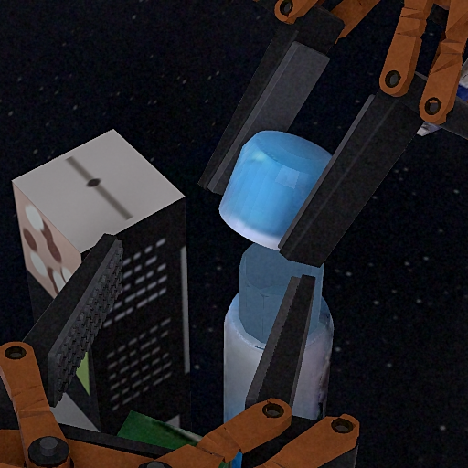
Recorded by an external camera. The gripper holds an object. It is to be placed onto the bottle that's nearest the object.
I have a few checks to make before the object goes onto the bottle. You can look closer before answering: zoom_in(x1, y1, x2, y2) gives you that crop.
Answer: zoom_in(180, 130, 430, 380)
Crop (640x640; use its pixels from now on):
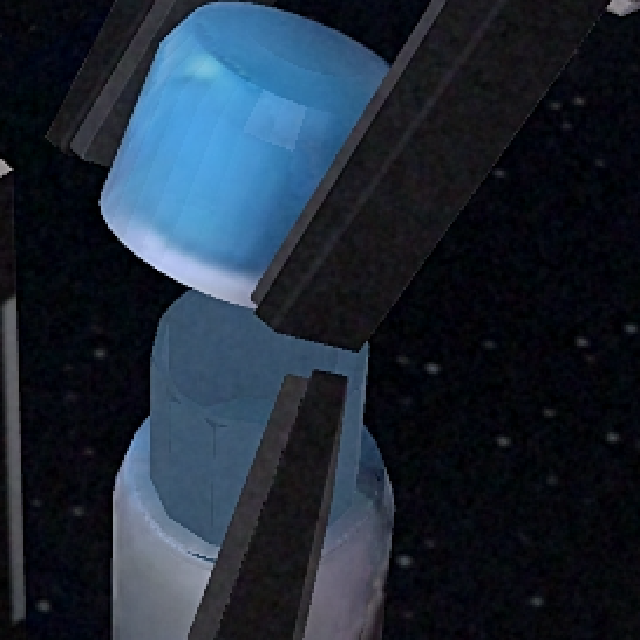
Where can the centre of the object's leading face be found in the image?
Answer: (227, 241)
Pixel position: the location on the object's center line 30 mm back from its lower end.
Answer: (300, 59)
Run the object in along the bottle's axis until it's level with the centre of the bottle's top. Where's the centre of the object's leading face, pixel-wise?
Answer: (222, 380)
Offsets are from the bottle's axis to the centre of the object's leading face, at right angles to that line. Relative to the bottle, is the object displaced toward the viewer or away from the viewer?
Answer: Toward the viewer
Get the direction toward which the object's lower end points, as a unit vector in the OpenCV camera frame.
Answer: [-0.33, 0.85, 0.42]
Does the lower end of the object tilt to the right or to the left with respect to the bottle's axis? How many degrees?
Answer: left, 18°
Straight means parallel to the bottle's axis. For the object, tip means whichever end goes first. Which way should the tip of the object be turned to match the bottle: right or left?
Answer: Right
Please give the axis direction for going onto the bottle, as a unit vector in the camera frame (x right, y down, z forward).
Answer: [-0.01, 0.68, 0.73]
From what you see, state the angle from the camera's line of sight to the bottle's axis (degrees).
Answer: 41°
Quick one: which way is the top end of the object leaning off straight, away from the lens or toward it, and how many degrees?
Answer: Away from the lens, 22°
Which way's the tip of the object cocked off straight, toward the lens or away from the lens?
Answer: Toward
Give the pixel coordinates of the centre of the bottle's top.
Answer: (260, 349)
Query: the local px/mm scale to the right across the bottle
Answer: 6.6
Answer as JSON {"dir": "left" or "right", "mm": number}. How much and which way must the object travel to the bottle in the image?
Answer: {"dir": "right", "mm": 5.5}
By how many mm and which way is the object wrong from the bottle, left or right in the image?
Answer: 5.5 mm left
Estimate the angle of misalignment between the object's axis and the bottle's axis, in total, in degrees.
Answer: 28°
